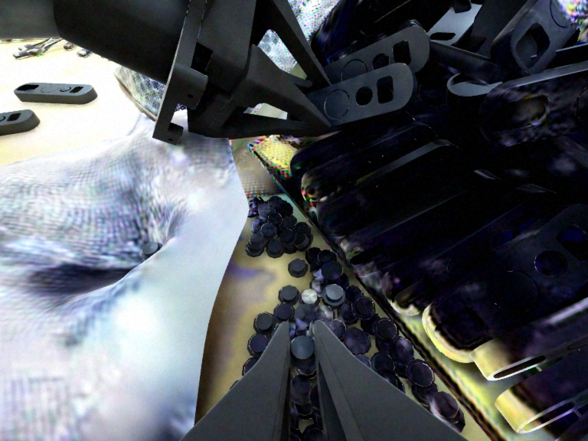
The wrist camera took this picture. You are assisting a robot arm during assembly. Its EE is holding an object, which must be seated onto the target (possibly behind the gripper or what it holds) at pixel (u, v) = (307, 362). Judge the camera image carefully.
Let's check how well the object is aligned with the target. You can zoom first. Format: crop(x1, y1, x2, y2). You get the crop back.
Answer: crop(260, 290, 360, 390)
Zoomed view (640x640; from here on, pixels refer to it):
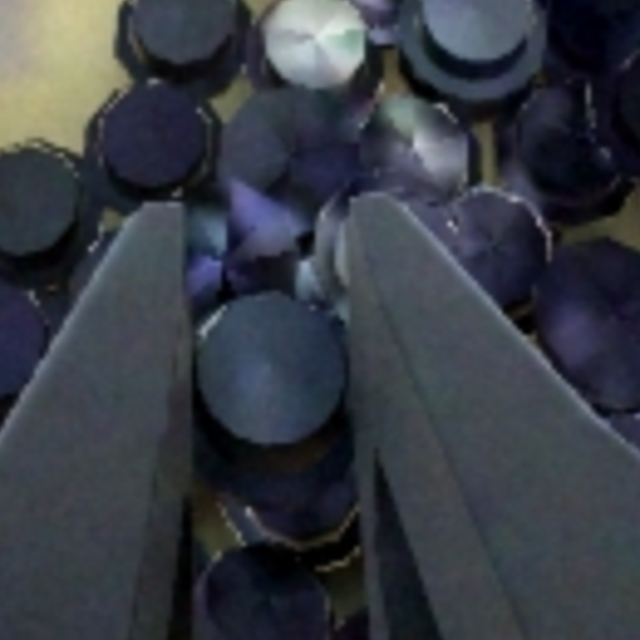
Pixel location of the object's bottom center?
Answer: [269, 403]
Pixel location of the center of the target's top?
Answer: [302, 467]
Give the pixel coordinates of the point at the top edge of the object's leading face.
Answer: [267, 301]
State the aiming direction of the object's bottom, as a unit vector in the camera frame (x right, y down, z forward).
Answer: [0.00, 0.76, 0.66]
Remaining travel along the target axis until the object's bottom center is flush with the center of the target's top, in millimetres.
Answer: Unclear from nearly end-on: about 14 to 30 mm. A side view would help.
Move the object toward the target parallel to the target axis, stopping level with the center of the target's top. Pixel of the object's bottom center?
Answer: [267, 493]
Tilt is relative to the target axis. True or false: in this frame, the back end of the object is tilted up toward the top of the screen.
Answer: True
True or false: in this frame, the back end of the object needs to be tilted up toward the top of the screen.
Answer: False
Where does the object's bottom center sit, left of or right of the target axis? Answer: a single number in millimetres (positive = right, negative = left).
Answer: -2.7
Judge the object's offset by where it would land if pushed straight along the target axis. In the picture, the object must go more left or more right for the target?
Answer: More right
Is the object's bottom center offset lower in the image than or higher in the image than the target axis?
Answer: Lower
